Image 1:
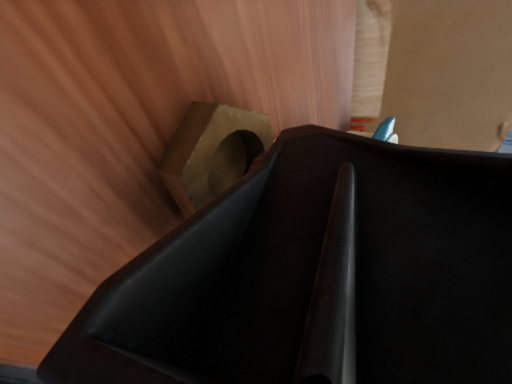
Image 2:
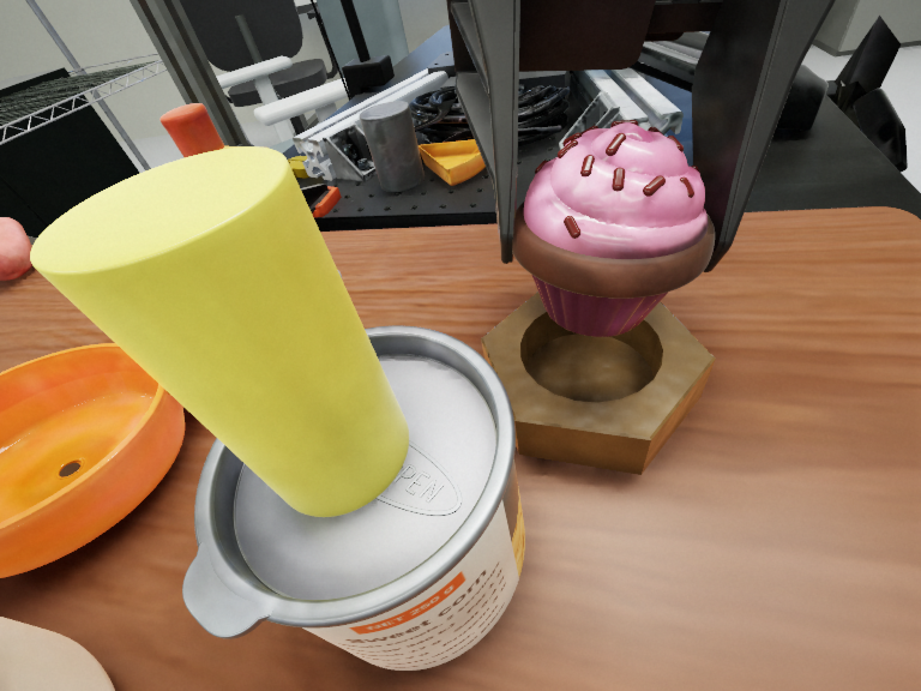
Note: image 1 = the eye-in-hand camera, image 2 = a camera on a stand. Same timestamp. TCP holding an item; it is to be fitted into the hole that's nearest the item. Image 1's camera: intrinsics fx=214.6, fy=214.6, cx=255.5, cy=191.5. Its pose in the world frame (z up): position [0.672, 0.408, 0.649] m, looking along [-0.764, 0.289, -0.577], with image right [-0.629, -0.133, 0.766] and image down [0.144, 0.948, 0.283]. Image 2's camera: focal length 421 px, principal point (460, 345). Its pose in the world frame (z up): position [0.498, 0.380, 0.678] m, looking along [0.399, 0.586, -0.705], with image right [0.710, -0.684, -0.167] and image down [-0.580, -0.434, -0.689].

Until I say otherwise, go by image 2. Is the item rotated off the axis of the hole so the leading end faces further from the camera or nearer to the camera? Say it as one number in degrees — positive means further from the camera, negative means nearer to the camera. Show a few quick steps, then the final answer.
If it were straight, the item would be seen about 49° from end-on
It's seen about 54° from end-on
Its back end leans 54 - 49 = 5° further from the camera, so its leading end points nearer to the camera
Answer: -5

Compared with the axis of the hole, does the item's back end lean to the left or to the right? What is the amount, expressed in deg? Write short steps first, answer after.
Leading end at (592, 307)
50 mm back along its center line: (625, 129)
If it were straight, that would be at (605, 137)
The difference has a component of 20.7 px to the right
At about 4.75 px/mm, that's 20.7 / 4.75 = 4.4 mm
Its back end leans asin(4.4 / 50) = 5° that way, so its leading end points to the left
Answer: right, 5°
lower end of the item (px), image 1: (266, 178)
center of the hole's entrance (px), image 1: (240, 171)
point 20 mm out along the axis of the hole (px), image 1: (269, 181)
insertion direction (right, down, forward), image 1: [-0.77, -0.28, 0.58]
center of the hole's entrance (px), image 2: (588, 346)
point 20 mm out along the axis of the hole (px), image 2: (591, 301)
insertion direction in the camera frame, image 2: [0.17, 0.69, 0.71]
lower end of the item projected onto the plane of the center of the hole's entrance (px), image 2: (589, 347)
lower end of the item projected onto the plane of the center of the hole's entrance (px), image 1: (240, 171)
